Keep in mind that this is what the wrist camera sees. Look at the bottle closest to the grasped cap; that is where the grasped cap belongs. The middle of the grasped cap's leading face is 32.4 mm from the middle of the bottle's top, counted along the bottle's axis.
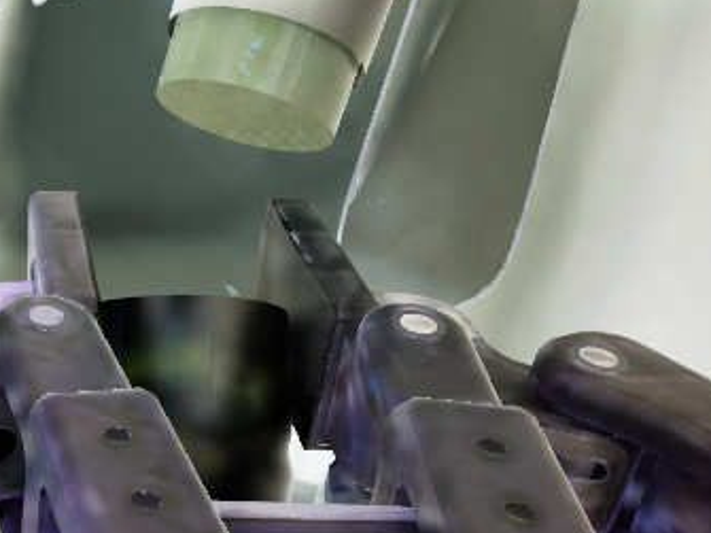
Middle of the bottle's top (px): (242, 117)
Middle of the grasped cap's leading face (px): (177, 317)
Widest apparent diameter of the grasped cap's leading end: 218 px
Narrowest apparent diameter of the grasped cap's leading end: 41 px
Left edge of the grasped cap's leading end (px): (70, 316)
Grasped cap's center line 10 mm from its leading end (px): (178, 386)
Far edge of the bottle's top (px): (234, 141)
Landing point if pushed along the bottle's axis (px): (245, 106)
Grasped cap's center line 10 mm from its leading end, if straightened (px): (156, 383)
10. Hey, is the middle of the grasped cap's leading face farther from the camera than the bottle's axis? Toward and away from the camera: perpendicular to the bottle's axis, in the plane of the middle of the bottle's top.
No
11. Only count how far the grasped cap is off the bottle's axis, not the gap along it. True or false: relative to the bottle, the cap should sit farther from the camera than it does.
True
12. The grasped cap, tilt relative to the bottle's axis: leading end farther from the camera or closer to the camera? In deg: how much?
5° farther
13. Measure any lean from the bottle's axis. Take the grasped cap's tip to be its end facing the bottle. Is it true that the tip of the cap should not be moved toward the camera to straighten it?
No
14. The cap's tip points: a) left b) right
a
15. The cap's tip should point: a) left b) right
b
